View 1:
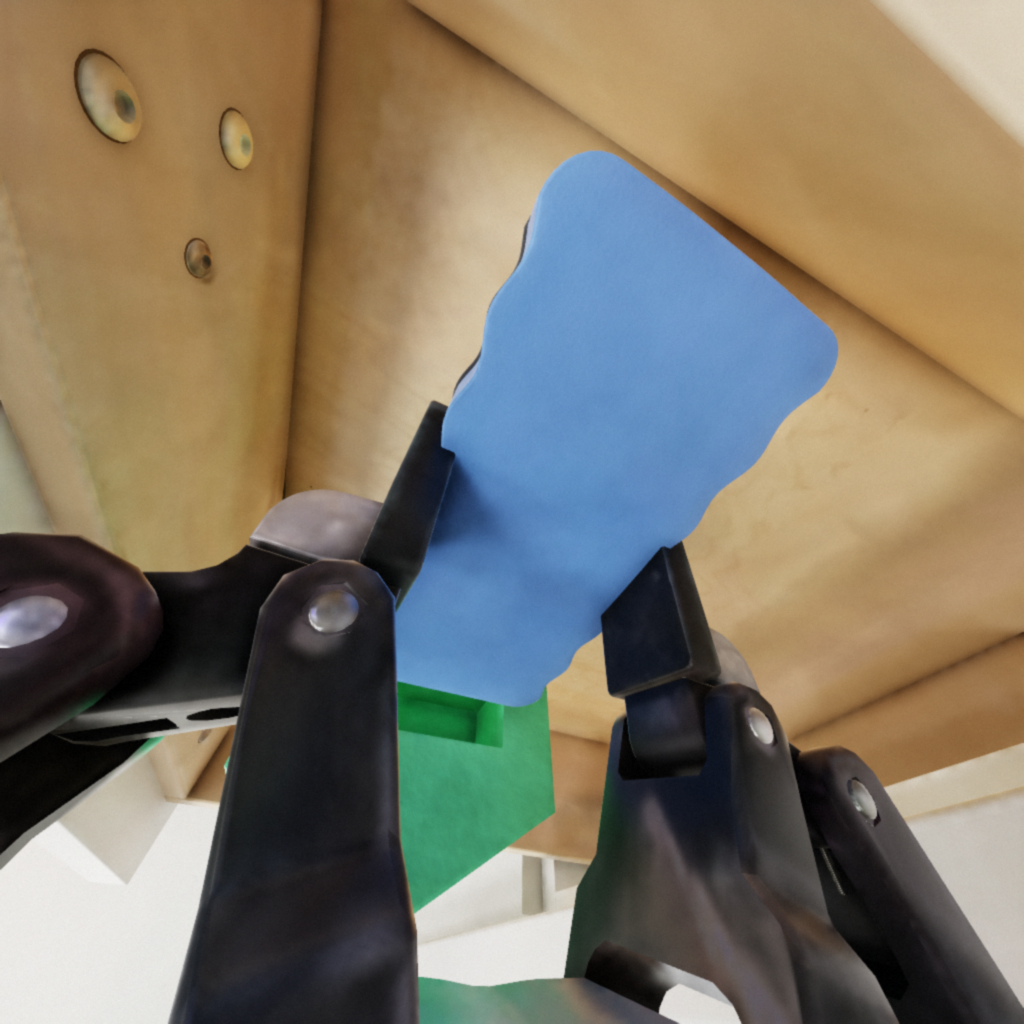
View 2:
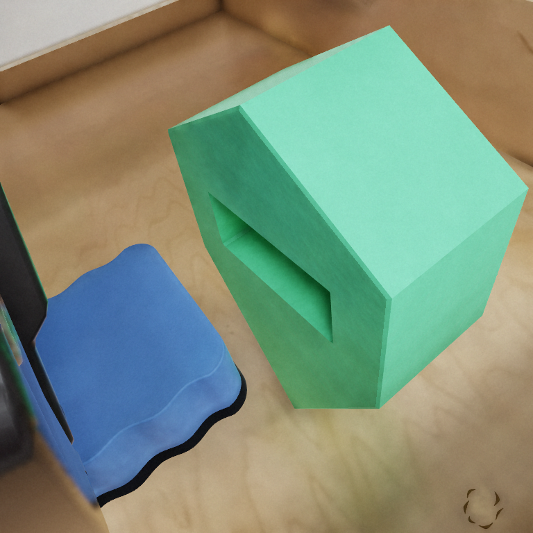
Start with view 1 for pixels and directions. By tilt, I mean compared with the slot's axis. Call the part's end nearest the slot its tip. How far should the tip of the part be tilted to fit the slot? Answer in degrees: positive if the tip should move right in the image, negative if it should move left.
+3.0°
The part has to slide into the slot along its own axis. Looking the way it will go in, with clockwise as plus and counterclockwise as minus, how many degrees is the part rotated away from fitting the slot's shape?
-1.7°
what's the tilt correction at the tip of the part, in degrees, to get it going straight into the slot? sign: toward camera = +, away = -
-6.9°
